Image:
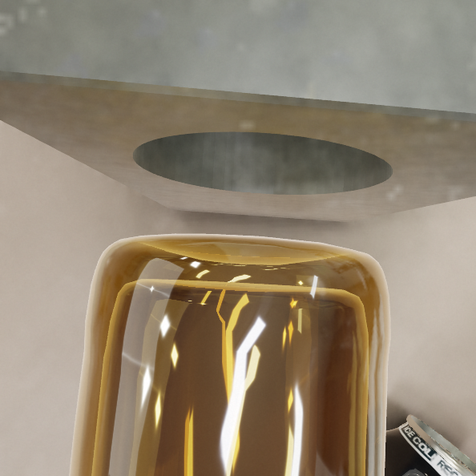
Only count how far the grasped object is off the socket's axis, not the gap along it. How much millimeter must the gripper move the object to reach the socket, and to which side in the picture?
2 mm to the right

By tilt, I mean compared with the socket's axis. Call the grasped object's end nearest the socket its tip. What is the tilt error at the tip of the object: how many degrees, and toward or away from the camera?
6° away from the camera

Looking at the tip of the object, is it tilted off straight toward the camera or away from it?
Away

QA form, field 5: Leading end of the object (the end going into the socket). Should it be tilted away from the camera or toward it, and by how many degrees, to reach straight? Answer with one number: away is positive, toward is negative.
-6°

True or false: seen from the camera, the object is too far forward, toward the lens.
True

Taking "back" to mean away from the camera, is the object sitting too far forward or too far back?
too far forward
